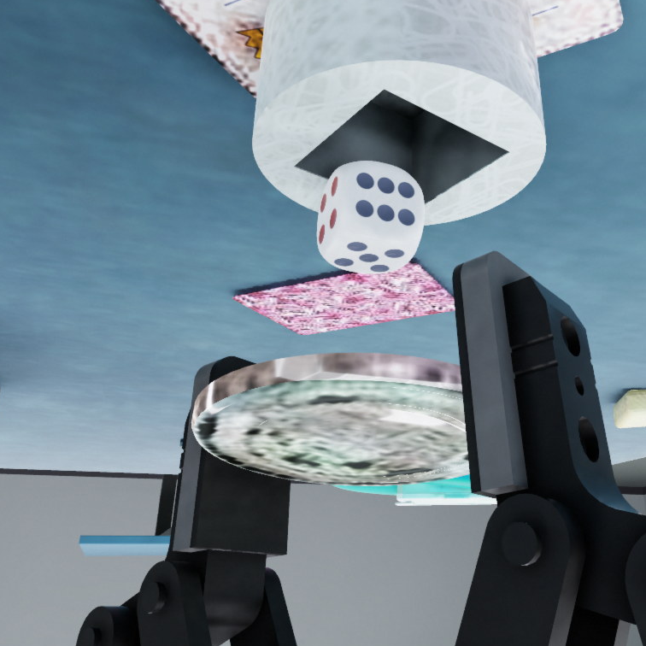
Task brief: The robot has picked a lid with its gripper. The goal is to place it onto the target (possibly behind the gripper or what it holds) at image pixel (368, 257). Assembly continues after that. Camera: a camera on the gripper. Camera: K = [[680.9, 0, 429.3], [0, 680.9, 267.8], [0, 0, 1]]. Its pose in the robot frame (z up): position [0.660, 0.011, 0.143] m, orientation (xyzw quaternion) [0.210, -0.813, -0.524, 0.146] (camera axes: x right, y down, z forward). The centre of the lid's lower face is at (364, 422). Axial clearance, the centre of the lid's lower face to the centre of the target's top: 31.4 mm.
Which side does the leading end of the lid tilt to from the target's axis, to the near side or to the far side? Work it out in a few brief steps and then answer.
Leading end at (364, 422)
10 mm back along its center line: (362, 477)
If it were straight, that would be at (363, 479)
The difference has a component of 1.0 px to the near side
At about 0.73 px/mm, that's 1.0 / 0.73 = 1.4 mm
Its back end leans asin(1.4 / 10) = 8° that way, so its leading end points to the far side
Answer: Far side

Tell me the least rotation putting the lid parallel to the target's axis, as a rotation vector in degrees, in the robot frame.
[-7, -4, 0]

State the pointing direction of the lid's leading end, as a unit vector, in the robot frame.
[-0.07, 0.12, -0.99]

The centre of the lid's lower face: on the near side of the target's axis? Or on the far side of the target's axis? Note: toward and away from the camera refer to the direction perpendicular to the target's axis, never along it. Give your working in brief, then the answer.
Leading end at (364, 422), target at (368, 257)
Gap along the axis ≈ 31.4 mm
Pushed straight on, it lands at (367, 266)
Its miss has a component of 8.4 px to the far side
Scale that way ≈ 2.09 px/mm
Offset = 8.4 / 2.09 = 4.0 mm
Answer: Far side

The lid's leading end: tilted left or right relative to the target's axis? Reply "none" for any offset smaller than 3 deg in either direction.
none

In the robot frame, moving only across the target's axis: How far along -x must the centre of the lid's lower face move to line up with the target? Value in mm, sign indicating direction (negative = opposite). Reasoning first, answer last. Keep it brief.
Move right ≈ 0.1 mm, along [-0.91, -0.41, 0.00]
Move to the far side ≈ -4.0 mm, along [-0.41, 0.91, 0.00]
x: 0.1 × -0.91 + -4.0 × -0.41 = 1.5 mm
Answer: -1.5
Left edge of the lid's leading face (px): (197, 419)
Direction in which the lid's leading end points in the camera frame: [-0.01, -0.84, 0.53]
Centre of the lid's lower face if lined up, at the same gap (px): (364, 418)
